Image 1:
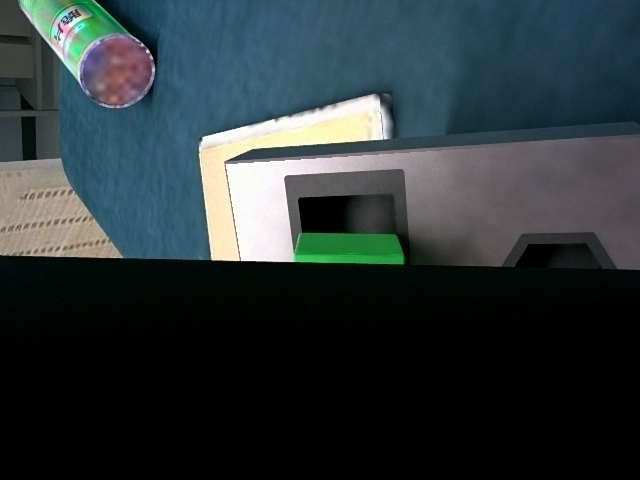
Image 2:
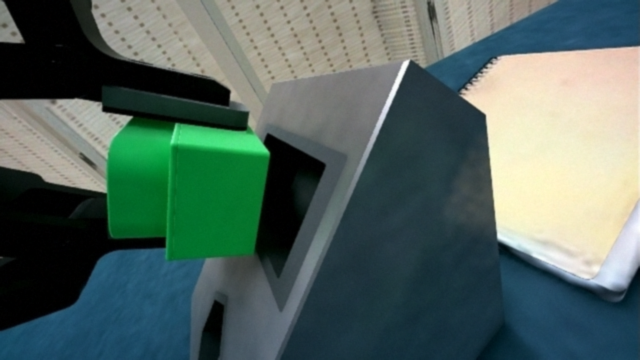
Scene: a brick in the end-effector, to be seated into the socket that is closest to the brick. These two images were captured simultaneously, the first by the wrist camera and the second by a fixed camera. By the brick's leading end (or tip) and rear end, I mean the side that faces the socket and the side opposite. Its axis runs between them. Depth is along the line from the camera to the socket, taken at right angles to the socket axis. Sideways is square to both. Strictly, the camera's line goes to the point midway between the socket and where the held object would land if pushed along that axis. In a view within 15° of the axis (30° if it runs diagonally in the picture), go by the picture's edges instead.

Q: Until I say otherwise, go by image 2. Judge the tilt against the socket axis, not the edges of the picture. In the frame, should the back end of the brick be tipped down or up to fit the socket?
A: up

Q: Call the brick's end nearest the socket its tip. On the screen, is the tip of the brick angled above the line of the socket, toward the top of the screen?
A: Yes

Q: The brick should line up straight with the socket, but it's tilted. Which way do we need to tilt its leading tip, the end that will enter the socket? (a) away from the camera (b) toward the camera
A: a

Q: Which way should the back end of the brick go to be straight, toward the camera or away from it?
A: Toward the camera, by 2°.

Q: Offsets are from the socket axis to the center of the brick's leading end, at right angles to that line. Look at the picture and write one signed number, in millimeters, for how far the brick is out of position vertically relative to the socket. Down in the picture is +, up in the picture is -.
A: -3.4 mm

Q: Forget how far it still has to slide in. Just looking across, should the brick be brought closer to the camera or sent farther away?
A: closer

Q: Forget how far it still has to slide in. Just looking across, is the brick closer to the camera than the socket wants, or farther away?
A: farther away
